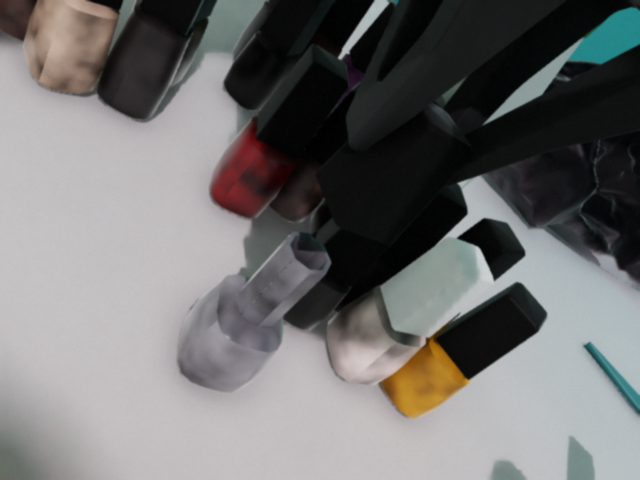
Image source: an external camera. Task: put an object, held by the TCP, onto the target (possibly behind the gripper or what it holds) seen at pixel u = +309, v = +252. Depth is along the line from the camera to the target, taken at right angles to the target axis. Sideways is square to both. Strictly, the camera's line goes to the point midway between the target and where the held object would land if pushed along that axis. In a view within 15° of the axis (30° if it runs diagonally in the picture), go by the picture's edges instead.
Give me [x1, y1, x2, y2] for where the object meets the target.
[220, 50, 500, 330]
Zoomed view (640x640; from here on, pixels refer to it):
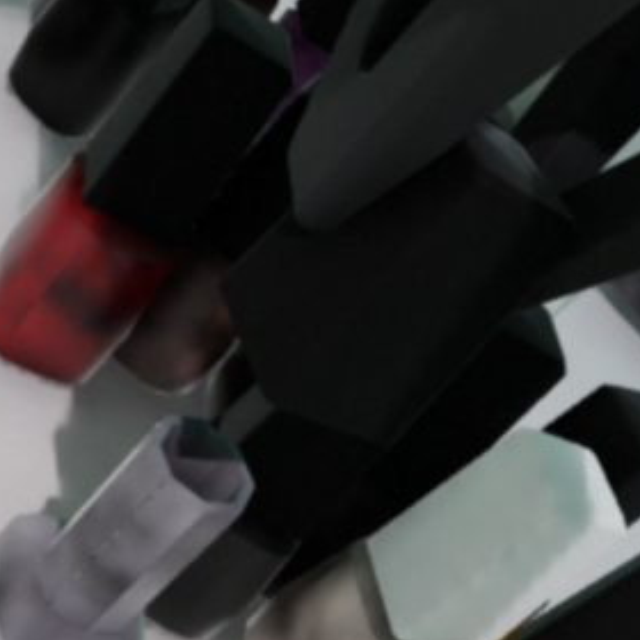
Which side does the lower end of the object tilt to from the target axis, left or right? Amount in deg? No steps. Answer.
0°
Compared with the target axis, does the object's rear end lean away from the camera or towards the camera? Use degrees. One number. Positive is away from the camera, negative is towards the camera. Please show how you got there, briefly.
Lower end at (304, 363)
30 mm back along its center line: (497, 162)
If it were straight, that would be at (491, 169)
The difference has a component of 11.3 px away from the camera
At about 3.33 px/mm, that's 11.3 / 3.33 = 3.4 mm
Its rear end leans asin(3.4 / 30) = 7° that way, so its lower end points towards the camera
Answer: 7
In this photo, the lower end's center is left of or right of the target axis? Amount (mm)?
0.4 mm right
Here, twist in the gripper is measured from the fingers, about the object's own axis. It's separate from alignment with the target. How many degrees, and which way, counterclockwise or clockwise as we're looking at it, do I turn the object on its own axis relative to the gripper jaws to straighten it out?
15 degrees clockwise
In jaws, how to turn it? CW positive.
+15°
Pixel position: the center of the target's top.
(203, 463)
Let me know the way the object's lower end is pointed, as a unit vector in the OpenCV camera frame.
[-0.61, 0.63, 0.48]
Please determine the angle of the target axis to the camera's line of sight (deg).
53
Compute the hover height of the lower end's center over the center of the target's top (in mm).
20.0
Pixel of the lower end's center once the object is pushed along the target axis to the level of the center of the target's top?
(204, 467)
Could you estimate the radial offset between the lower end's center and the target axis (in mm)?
0.5
